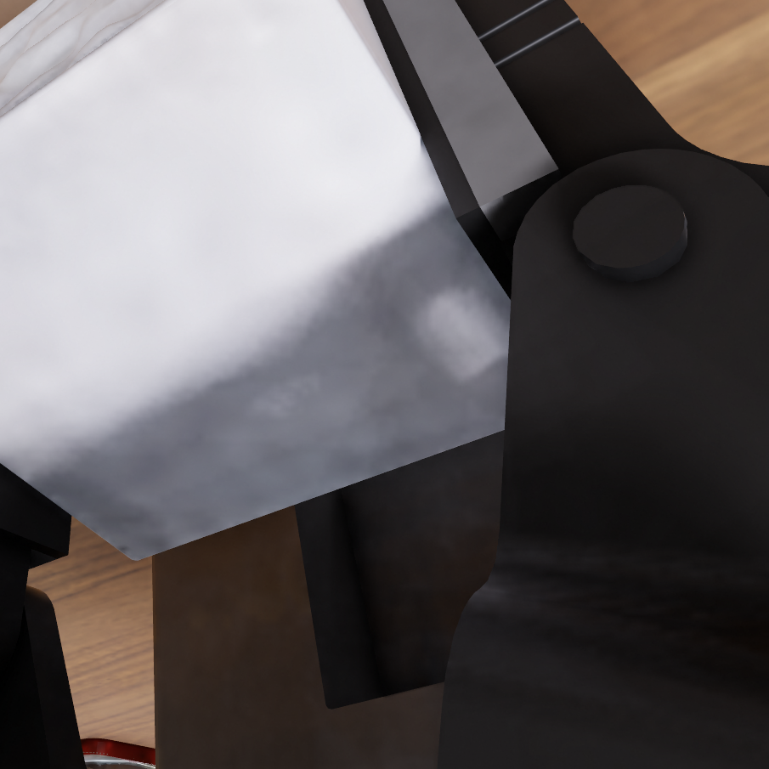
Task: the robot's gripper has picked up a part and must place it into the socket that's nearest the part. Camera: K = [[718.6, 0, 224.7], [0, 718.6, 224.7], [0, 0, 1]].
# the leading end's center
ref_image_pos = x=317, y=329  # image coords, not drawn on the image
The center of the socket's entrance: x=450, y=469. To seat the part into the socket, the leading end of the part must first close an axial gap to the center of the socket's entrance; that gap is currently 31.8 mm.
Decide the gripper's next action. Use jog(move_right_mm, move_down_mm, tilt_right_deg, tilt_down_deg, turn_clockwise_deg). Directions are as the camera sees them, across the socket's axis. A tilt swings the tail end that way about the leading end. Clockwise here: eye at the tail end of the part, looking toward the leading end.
jog(3.7, 9.8, 0, 12, 0)
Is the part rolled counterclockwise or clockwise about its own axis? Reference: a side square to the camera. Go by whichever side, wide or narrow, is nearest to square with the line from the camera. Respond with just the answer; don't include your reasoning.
Clockwise
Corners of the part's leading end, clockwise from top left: x=176, y=288, x=461, y=138, x=586, y=408, x=137, y=567
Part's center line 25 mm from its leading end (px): x=208, y=202
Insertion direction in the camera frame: [0.59, 0.53, 0.62]
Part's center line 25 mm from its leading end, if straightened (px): x=205, y=233
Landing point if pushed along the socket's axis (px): x=416, y=415
